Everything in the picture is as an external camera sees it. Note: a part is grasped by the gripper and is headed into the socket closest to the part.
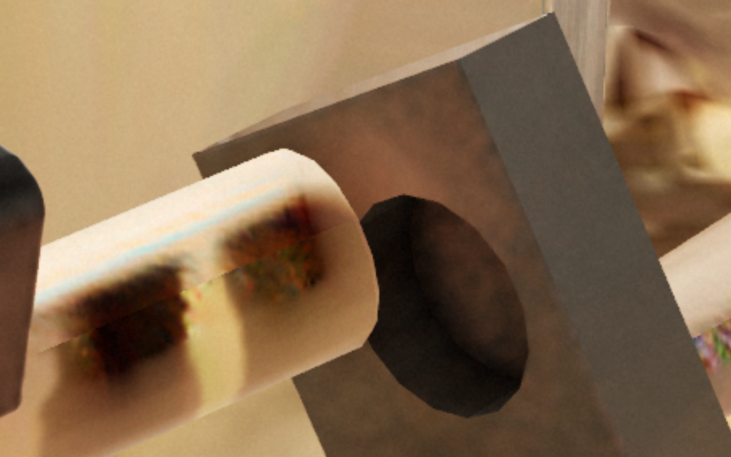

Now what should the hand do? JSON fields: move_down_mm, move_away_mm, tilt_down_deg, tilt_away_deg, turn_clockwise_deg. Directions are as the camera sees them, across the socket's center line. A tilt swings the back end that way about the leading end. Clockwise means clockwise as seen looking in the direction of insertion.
{"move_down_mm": 22.3, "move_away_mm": -9.8, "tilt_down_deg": 5, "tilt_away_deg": -12, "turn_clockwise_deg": 0}
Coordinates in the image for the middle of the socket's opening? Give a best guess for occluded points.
(436, 307)
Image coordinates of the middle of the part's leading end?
(319, 247)
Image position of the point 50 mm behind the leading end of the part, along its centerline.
(110, 338)
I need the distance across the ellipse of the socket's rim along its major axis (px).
242 px
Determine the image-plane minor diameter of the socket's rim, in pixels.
155 px
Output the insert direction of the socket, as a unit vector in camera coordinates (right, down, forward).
[0.64, -0.38, 0.66]
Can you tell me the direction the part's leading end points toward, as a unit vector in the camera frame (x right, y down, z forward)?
[0.79, -0.37, 0.49]
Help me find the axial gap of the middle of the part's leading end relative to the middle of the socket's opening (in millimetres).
11.2 mm
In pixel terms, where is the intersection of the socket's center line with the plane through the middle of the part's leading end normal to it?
(399, 328)
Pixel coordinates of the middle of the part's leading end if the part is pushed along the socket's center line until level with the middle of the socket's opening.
(356, 227)
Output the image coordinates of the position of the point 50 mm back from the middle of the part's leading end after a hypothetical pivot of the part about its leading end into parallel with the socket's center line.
(142, 342)
